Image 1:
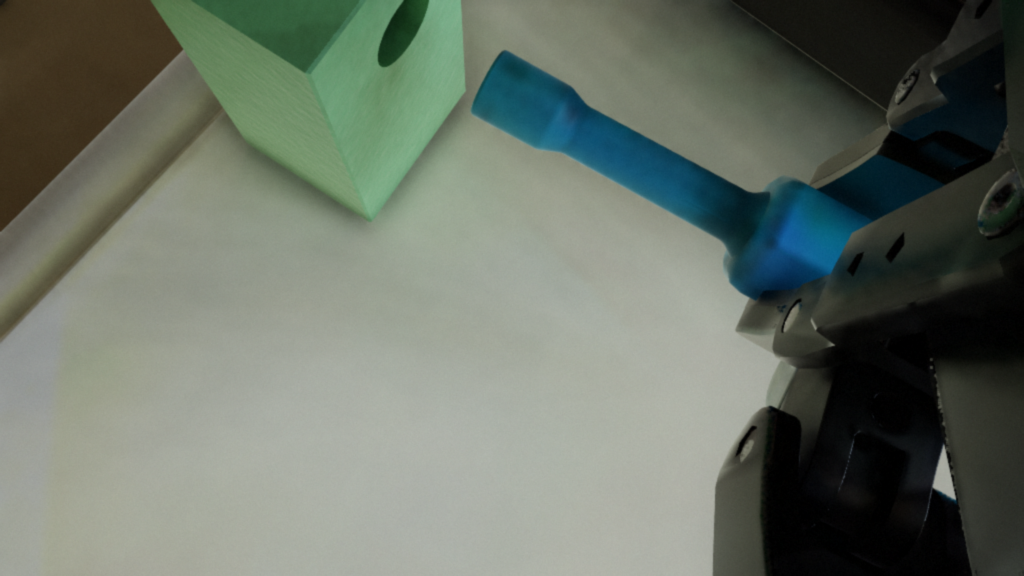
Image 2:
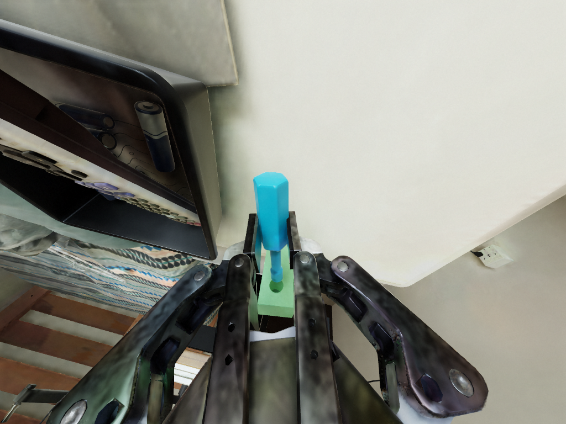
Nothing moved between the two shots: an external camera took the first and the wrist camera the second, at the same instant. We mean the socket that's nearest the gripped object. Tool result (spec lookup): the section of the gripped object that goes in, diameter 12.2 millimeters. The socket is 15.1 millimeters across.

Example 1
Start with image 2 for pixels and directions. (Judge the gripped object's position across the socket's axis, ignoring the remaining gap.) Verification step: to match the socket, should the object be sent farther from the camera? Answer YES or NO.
NO
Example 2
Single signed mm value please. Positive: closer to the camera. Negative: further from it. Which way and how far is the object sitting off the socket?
-1.6
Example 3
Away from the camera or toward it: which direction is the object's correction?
Toward the camera.
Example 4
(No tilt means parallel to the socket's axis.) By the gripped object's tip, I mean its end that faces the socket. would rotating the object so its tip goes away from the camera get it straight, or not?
yes
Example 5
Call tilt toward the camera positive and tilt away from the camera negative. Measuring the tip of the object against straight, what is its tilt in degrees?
+6°
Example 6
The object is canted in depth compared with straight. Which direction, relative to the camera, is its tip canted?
Toward the camera
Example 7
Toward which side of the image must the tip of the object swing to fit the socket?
Left
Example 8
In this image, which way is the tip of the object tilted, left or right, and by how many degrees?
Right, 5 degrees
